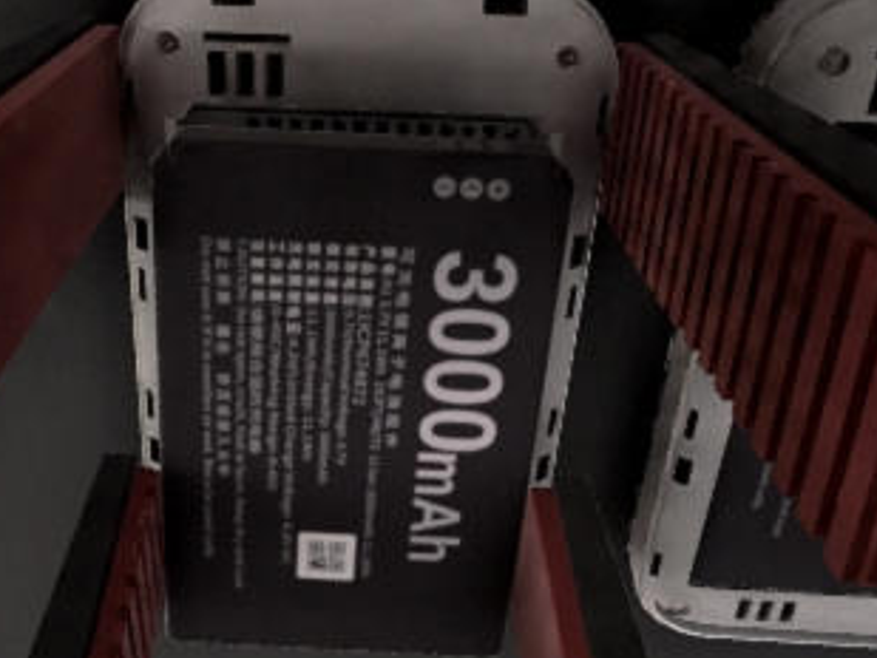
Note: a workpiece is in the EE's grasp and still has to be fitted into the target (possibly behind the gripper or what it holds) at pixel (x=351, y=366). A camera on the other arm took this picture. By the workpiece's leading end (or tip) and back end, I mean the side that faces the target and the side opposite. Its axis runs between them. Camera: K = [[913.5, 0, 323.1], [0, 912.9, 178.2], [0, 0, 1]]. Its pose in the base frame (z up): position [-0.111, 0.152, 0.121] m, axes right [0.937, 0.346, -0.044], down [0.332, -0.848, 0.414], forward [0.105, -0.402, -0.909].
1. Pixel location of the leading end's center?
[347, 400]
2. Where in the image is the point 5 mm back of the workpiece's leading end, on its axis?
[347, 423]
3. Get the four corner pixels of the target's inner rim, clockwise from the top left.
[161, 96], [568, 112], [500, 579], [185, 562]
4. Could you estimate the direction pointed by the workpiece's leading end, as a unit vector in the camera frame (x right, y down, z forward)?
[0.03, -0.37, 0.93]
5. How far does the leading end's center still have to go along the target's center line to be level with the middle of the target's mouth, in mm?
7.5 mm
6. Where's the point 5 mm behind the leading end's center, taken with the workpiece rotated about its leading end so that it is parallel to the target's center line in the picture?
[346, 425]
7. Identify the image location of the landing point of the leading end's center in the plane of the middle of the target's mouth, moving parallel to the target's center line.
[348, 366]
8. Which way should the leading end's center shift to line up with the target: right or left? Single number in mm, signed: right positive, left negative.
0.4
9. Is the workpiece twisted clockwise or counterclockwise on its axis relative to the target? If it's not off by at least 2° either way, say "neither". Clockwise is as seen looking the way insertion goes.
neither
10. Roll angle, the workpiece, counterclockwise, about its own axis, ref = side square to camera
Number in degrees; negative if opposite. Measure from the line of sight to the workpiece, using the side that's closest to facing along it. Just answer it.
-3
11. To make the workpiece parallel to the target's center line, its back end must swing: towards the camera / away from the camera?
Away
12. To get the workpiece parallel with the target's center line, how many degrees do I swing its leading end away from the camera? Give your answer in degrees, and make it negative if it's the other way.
-2
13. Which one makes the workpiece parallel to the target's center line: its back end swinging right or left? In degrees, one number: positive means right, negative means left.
-1
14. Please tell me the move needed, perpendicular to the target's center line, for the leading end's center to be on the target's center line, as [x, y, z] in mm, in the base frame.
[0.4, 0.2, 0.0]
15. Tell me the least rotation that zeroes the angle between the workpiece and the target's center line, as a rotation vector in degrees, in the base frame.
[3, 0, 0]
